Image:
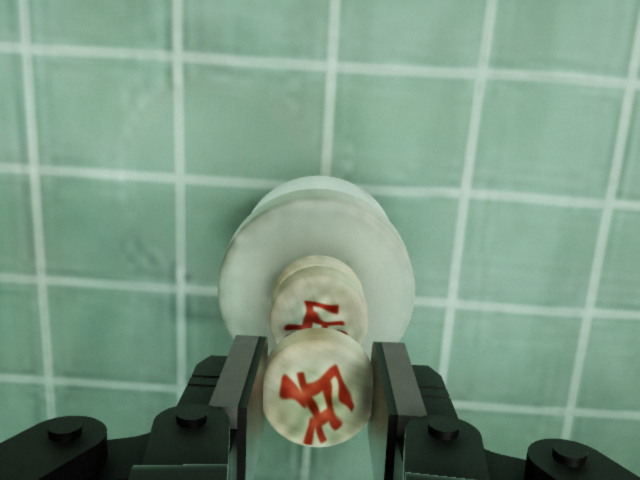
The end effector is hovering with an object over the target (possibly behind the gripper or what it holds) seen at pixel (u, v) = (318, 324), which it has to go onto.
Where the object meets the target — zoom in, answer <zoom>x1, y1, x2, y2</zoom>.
<zoom>210, 250, 430, 470</zoom>
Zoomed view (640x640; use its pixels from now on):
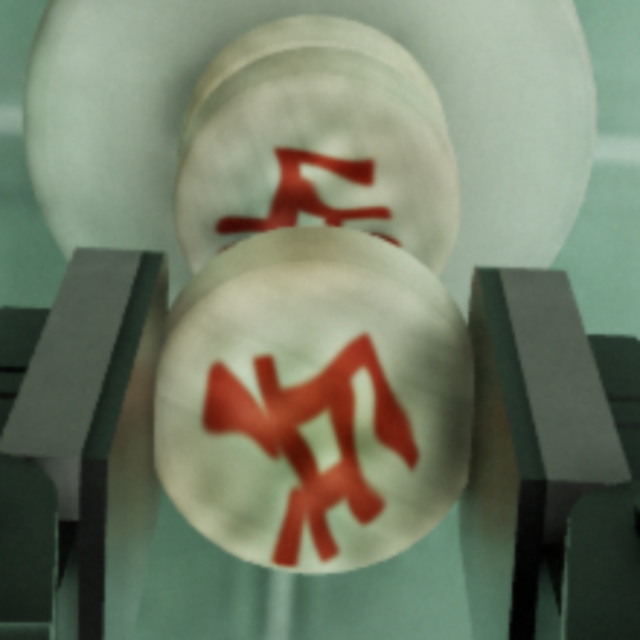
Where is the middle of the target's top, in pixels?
[315, 216]
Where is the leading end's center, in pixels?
[315, 369]
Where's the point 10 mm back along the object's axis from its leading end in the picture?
[313, 428]
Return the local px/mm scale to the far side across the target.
10.7
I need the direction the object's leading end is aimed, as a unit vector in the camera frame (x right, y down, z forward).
[0.01, -0.24, 0.97]
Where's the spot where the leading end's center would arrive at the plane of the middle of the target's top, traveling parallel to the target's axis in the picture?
[318, 263]
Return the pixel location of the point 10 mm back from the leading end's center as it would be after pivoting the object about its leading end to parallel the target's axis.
[313, 435]
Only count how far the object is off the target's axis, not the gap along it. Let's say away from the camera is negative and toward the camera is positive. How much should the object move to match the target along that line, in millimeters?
+4 mm
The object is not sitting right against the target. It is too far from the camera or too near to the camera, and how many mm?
Too far from the camera, by 4 mm.
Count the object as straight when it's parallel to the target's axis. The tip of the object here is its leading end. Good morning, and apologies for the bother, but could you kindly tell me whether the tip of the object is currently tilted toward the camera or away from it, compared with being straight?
Away
